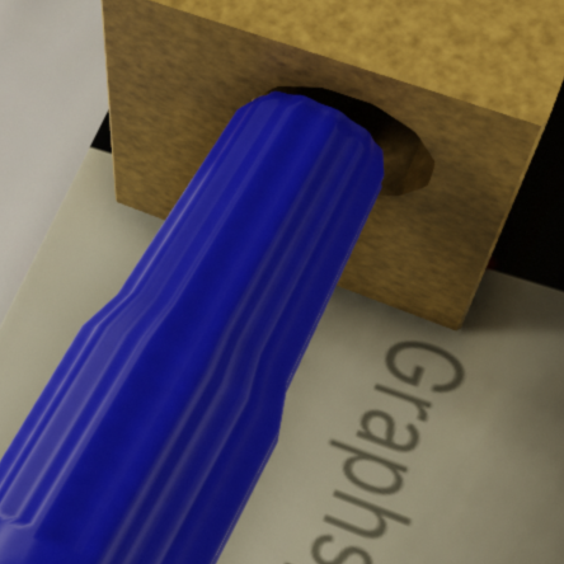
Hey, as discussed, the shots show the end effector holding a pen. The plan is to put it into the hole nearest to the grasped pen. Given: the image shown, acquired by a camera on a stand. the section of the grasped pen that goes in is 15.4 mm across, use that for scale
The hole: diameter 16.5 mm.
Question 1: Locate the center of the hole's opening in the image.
x=338, y=142
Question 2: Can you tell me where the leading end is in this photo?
x=318, y=130
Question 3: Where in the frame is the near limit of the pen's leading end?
x=329, y=101
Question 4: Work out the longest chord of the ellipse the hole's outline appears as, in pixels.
196 px
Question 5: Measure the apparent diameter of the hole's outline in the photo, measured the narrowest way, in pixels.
89 px
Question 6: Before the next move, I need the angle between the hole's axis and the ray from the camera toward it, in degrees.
61°
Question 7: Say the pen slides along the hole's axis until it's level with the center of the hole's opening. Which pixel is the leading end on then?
x=325, y=116
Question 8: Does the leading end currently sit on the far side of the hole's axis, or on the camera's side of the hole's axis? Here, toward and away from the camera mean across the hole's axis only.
camera's side
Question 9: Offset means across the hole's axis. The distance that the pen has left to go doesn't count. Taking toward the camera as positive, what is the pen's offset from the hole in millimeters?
3.5 mm
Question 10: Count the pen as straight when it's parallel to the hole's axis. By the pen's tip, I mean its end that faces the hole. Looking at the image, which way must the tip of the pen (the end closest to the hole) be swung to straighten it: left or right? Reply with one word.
left
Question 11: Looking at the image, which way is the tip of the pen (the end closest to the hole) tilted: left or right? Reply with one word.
right
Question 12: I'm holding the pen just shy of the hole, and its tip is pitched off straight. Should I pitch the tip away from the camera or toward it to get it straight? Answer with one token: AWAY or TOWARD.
AWAY
